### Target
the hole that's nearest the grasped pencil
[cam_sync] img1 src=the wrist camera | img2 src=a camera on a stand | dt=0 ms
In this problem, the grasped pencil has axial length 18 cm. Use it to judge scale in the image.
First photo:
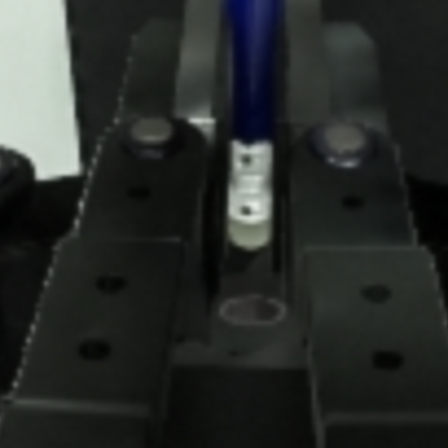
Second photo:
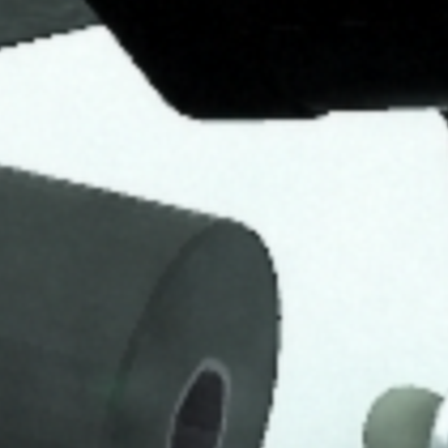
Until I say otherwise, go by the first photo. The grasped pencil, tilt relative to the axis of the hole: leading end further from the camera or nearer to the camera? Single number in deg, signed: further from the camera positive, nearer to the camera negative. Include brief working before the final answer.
If it were straight, the grasped pencil would be seen about 67° from end-on
It's seen about 59° from end-on
Its back end leans 67 - 59 = 8° nearer to the camera, so its leading end points further from the camera
So: 8
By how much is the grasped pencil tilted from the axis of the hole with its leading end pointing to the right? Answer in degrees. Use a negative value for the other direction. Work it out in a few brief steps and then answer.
Leading end at [250, 244]
30 mm back along its center line: [253, 46]
If it were straight, that would be at [248, 36]
The difference has a component of 4.4 px to the right
At about 7.57 px/mm, that's 4.4 / 7.57 = 0.6 mm
Its back end leans asin(0.6 / 30) = 1° that way, so its leading end points to the left
So: -1
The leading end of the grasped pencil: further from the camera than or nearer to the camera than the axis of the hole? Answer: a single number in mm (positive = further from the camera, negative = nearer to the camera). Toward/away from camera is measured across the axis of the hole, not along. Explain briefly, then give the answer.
The first photo: leading end at [250, 244], hole at [252, 310]
The second photo: leading end at [366, 429], hole at [197, 429]
Let g be the gap along the axis, d the offset away from the first photo's camera, and s the offset to the right in the first photo
s ≈ -0.2 mm
In the first photo it looks 9.0 mm out along the axis: 0.9 g + 0.43 d = 9.0
In the second photo it looks -2.8 mm across the axis (down is positive): 0.8 d + 0.59 s = -2.8
Solving: g = 11.6 mm, d = -3.4 mm
So: -3.4
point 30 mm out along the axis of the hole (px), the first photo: [251, 111]
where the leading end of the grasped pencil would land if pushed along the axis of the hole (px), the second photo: [199, 384]
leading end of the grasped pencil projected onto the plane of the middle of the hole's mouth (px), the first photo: [250, 320]
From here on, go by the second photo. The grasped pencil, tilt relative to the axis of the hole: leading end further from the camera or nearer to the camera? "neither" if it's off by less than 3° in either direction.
further
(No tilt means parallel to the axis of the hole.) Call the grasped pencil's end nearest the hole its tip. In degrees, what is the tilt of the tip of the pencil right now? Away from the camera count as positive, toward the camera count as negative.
+6°
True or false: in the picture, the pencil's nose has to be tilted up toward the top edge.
True
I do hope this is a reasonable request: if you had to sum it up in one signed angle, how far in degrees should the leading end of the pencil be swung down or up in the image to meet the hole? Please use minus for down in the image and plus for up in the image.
+6°
